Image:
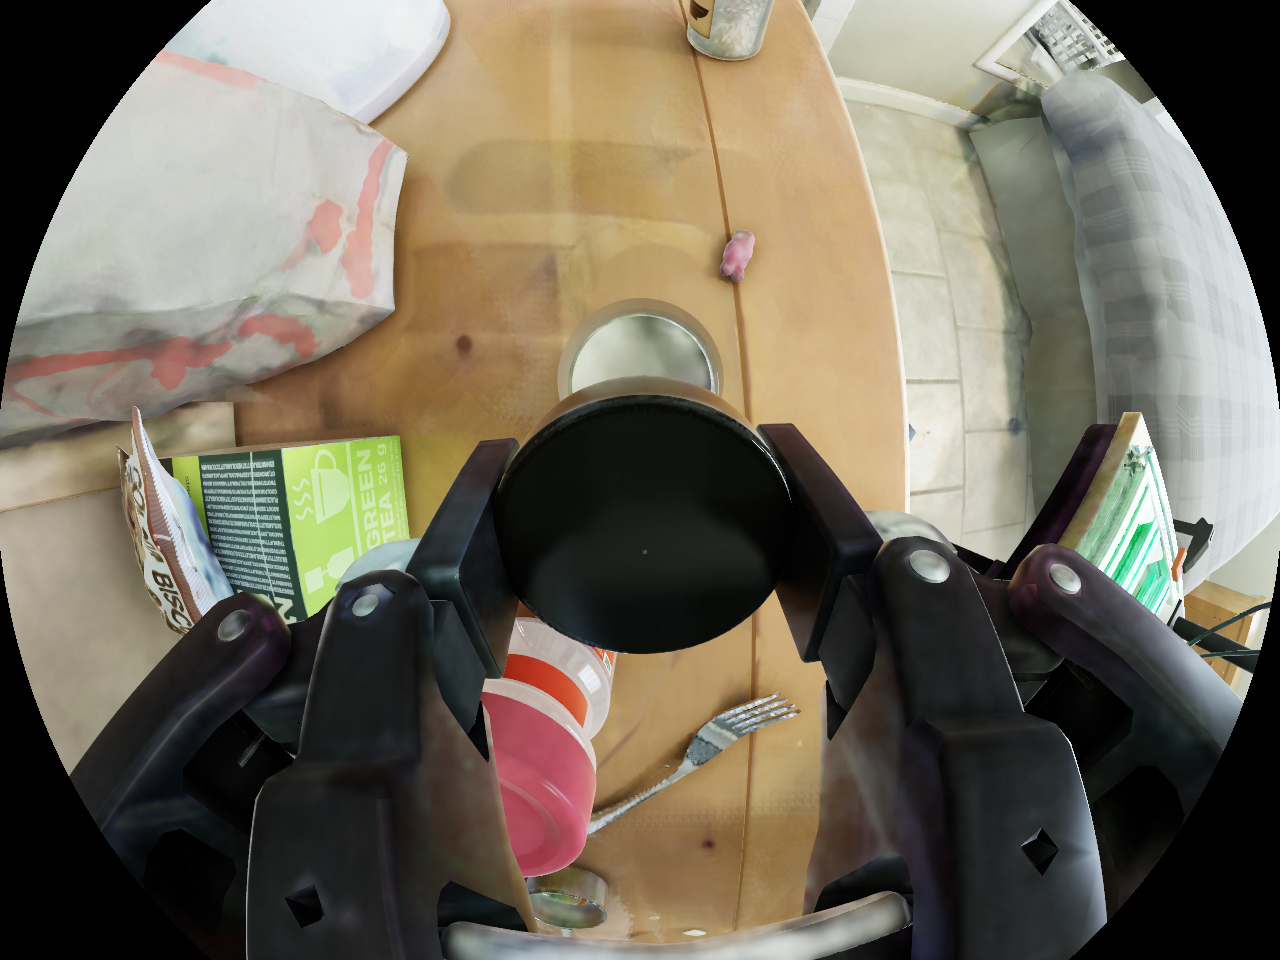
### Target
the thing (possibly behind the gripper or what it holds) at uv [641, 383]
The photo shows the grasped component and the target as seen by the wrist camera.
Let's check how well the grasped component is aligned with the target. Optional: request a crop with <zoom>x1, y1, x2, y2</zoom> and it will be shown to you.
<zoom>390, 200, 900, 710</zoom>
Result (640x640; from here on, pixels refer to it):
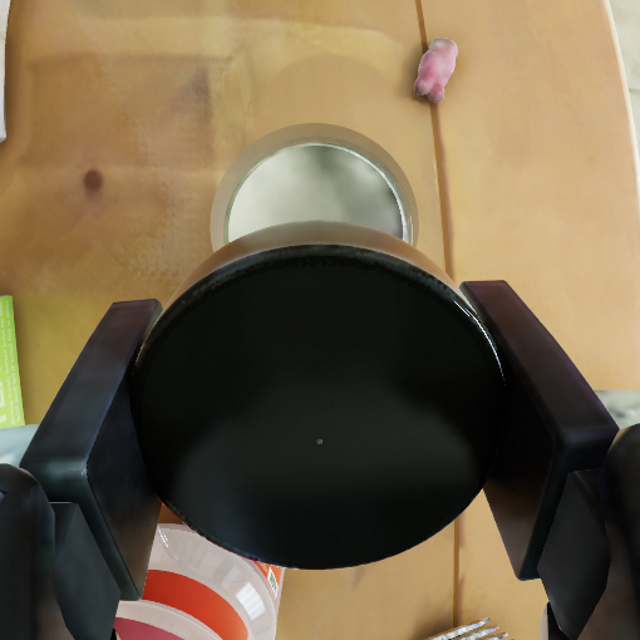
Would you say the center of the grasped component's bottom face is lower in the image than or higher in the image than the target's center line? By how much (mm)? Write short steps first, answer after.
Bottom at (317, 387), target at (315, 230)
Gap along the axis ≈ 45.8 mm
Pushed straight on, it lands at (321, 348)
Its miss has a component of 118.5 px toward the bottom of the picture
Scale that way ≈ 4.7 px/mm
Offset = 118.5 / 4.7 = 25.2 mm
So: 25.2 mm lower
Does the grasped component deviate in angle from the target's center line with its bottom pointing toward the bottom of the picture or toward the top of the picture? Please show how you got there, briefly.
Bottom at (317, 387)
10 mm back along its center line: (319, 429)
If it were straight, that would be at (316, 403)
The difference has a component of 26.9 px toward the bottom of the picture
At about 8.37 px/mm, that's 26.9 / 8.37 = 3.2 mm
Its upper end leans asin(3.2 / 10) = 19° that way, so its bottom points toward the top of the picture
So: up
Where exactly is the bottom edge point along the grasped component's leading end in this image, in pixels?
(316, 514)
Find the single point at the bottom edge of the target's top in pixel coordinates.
(315, 318)
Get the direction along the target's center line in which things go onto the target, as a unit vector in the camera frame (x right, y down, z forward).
[0.02, -0.12, 0.99]
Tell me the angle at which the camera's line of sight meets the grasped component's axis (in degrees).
29
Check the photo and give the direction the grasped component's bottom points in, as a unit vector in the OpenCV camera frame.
[-0.01, -0.43, 0.90]
